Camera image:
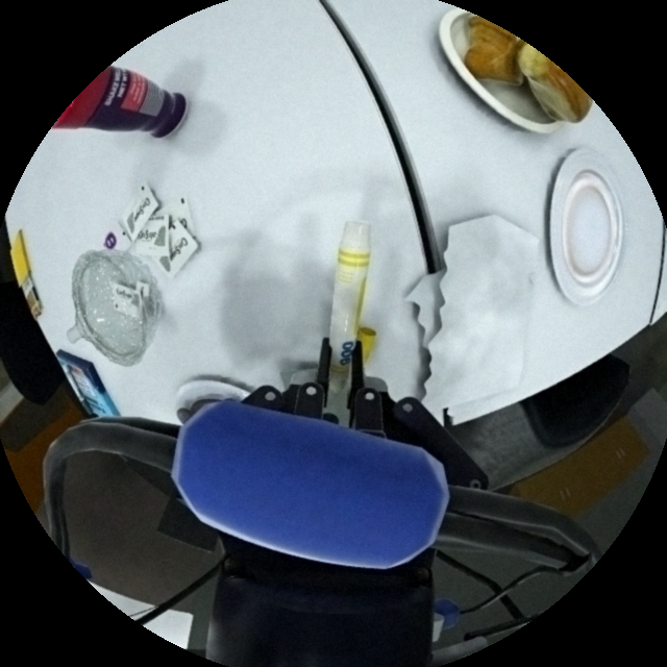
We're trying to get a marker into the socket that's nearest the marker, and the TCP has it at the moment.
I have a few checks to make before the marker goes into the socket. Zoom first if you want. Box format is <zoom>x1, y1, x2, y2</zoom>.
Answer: <zoom>260, 300, 410, 450</zoom>
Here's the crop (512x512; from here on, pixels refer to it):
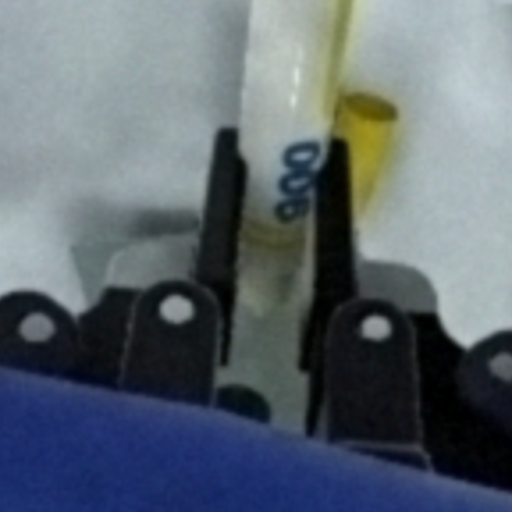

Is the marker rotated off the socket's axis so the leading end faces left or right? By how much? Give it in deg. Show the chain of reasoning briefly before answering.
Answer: Leading end at (259, 312)
50 mm back along its center line: (287, 114)
If it were straight, that would be at (311, 102)
The difference has a component of 20.4 px left
At about 6.0 px/mm, that's 20.4 / 6.0 = 3.4 mm
Its rear end leans asin(3.4 / 50) = 4° that way, so its leading end points right
Answer: 4 degrees right

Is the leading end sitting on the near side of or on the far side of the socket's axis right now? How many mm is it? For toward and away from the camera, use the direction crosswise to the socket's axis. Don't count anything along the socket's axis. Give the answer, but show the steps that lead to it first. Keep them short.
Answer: Leading end at (259, 312), socket at (237, 410)
Gap along the axis ≈ 31.6 mm
Pushed straight in, it lands at (235, 408)
Its miss has a component of 1.7 px to the far side
Scale that way ≈ 3.3 px/mm
Offset = 1.7 / 3.3 = 0.5 mm
Answer: 0.5 mm to the far side

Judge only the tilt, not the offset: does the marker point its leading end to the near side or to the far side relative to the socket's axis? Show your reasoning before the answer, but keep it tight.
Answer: Leading end at (259, 312)
50 mm back along its center line: (287, 114)
If it were straight, that would be at (311, 102)
The difference has a component of 16.0 px to the near side
At about 2.9 px/mm, that's 16.0 / 2.9 = 5.5 mm
Its rear end leans asin(5.5 / 50) = 6° that way, so its leading end points to the far side
Answer: Far side
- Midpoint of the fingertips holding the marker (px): (277, 171)
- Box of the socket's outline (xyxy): [203, 384, 271, 437]
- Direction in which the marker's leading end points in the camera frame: [-0.08, 0.81, 0.59]
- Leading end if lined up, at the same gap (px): (262, 315)
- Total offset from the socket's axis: 0.8 mm
